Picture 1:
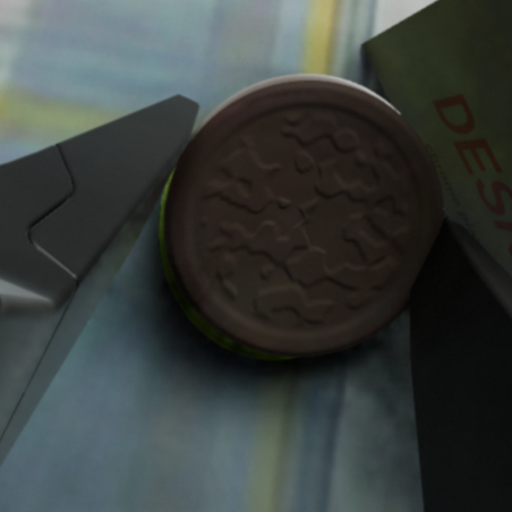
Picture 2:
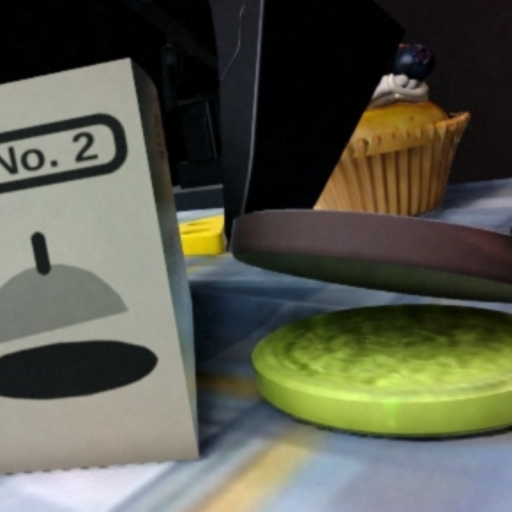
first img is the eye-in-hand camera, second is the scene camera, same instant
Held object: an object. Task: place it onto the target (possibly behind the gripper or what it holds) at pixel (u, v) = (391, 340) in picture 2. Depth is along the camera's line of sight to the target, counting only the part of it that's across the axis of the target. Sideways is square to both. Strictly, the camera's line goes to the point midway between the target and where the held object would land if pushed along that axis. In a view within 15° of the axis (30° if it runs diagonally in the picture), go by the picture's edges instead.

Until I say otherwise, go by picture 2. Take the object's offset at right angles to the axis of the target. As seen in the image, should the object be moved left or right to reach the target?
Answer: Right
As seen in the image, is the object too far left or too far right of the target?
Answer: Too far left
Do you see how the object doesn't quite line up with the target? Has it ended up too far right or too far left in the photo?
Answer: It's ended up too far left.
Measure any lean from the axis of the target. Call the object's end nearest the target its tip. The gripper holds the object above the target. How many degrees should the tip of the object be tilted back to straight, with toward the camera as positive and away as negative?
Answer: -19.4°
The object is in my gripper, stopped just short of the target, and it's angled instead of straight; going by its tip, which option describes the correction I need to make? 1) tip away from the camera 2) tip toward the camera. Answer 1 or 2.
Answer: 1
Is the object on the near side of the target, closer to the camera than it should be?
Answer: Yes
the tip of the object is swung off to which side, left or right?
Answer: left
